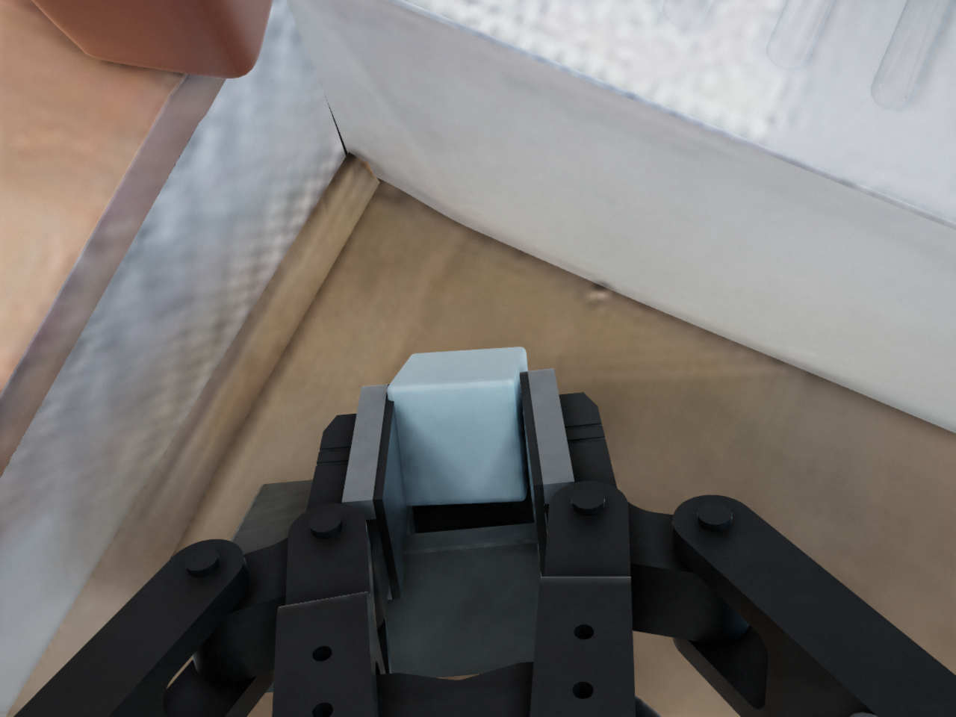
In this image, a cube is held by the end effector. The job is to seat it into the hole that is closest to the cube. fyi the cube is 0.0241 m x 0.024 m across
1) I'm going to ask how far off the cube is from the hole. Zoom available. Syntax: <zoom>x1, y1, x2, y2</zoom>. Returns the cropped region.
<zoom>280, 310, 590, 620</zoom>
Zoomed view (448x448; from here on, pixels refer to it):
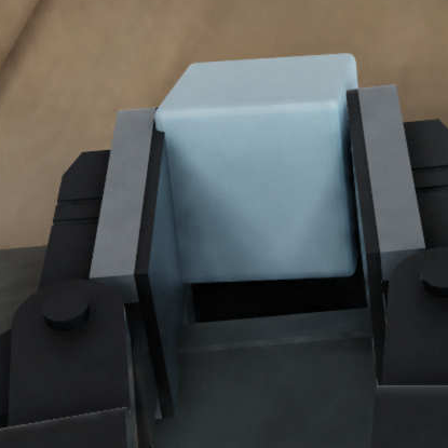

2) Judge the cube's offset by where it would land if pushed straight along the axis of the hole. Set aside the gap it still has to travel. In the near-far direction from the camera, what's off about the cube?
It's too far from the camera.

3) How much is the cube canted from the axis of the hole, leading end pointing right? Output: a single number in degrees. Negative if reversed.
0

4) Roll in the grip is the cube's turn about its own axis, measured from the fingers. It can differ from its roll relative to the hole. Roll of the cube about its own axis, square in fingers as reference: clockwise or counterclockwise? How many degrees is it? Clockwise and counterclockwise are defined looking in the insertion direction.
clockwise, 7°

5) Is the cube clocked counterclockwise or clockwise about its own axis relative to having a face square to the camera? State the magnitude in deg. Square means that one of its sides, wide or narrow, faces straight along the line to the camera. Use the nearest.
clockwise, 10°

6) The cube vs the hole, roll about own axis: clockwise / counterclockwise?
clockwise

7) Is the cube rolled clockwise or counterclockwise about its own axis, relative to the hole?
clockwise
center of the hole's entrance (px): [277, 275]
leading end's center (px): [276, 247]
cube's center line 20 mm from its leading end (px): [261, 108]
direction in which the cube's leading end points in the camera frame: [0.10, 0.96, 0.25]

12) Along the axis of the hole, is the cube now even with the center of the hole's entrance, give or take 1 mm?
no
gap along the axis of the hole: 3 mm
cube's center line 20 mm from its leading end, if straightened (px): [262, 108]
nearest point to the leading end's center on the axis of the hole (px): [275, 257]
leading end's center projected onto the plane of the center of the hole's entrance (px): [278, 266]
